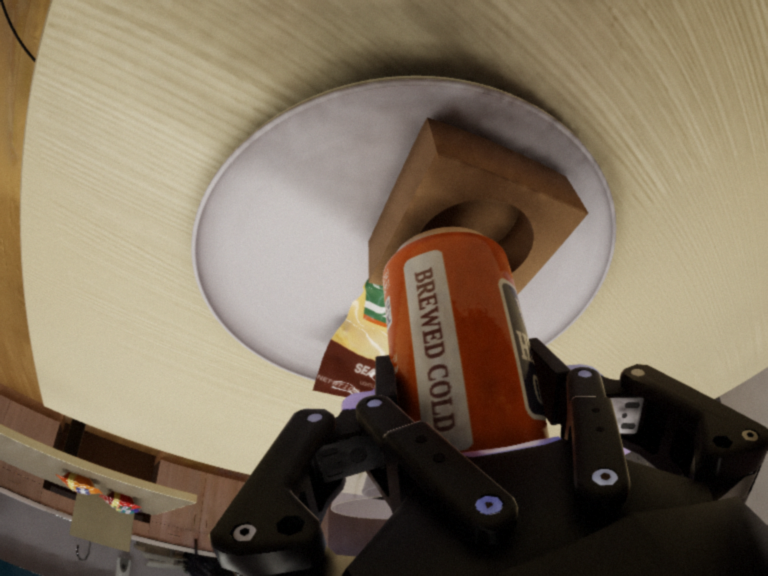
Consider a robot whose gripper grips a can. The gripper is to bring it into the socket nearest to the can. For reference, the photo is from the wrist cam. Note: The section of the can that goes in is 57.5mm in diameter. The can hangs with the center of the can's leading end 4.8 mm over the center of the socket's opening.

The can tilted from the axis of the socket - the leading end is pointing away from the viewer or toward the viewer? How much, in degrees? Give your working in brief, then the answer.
If it were straight, the can would be seen about 46° from end-on
It's seen about 56° from end-on
Its tail end leans 56 - 46 = 10° away from the viewer, so its leading end points toward the viewer
=> 10 degrees toward
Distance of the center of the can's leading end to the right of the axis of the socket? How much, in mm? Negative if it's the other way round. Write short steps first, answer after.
Leading end at [442, 257], socket at [475, 248]
Gap along the axis ≈ 4.8 mm
Pushed straight in, it lands at [441, 250]
Its miss has a component of 33.8 px to the left
Scale that way ≈ 2.09 px/mm
Offset = 33.8 / 2.09 = 16.2 mm
=> -16.2
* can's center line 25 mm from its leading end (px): [451, 304]
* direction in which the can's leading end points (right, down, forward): [-0.08, -0.86, 0.51]
